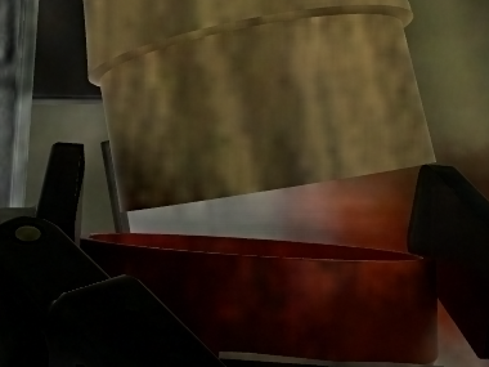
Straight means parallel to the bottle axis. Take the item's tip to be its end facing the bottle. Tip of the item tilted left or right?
Right

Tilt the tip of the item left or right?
Left

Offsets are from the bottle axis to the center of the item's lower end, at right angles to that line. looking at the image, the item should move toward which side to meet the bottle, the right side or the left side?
the right side

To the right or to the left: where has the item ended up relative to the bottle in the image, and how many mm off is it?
To the left, 7 mm

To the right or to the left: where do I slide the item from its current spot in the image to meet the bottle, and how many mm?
To the right, 7 mm
